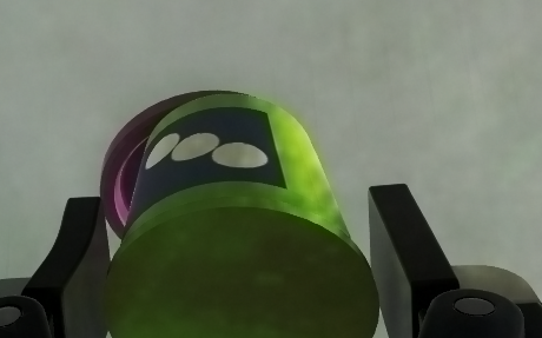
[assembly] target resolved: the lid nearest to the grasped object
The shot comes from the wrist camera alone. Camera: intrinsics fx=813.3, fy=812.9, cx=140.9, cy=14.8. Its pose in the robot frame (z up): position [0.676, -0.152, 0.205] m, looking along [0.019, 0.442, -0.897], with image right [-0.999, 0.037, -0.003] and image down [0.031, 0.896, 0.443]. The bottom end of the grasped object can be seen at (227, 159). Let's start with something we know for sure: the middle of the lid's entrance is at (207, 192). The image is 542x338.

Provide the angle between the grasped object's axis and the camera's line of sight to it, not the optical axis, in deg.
34.7
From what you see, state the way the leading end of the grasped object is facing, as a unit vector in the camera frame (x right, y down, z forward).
[0.09, -0.42, 0.90]
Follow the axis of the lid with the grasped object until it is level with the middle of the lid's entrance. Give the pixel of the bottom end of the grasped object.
(227, 153)
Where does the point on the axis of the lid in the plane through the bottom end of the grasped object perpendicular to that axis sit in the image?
(208, 198)
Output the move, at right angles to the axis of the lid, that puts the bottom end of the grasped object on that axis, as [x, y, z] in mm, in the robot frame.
[4.4, 11.0, 0.0]
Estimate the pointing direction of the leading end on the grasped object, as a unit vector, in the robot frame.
[-0.09, 0.03, -1.00]
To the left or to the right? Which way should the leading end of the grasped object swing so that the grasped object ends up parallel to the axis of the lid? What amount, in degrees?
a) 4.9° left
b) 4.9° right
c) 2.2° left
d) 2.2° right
a
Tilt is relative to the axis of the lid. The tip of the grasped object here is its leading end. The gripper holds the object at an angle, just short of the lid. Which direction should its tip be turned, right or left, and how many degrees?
Left, 4.9 degrees
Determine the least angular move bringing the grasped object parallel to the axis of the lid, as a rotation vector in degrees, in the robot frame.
[-2, -5, 0]
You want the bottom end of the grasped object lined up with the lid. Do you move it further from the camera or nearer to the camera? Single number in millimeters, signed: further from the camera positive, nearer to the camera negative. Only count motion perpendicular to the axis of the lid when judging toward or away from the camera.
10.5
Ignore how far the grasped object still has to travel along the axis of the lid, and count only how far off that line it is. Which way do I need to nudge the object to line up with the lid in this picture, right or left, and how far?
Left, 5.5 mm
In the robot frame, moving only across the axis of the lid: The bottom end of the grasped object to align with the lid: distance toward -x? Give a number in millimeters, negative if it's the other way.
-4.4
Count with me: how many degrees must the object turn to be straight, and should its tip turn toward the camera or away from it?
2.2 degrees, toward the camera.
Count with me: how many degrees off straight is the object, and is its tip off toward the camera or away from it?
2.2 degrees, away from the camera.
